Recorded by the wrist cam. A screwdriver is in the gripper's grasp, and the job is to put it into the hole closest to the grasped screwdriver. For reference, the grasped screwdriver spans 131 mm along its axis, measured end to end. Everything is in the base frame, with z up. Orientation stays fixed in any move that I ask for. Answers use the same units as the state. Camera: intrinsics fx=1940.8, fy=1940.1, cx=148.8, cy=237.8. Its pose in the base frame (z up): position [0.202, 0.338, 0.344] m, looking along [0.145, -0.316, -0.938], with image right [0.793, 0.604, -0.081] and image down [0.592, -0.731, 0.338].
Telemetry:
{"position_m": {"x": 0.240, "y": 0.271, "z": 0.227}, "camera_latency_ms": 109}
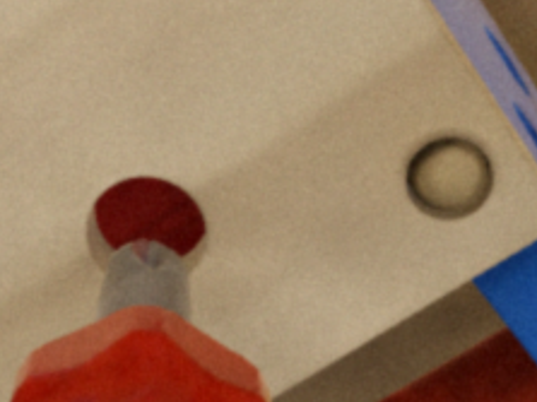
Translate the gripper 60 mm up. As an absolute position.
{"x": 0.240, "y": 0.271, "z": 0.287}
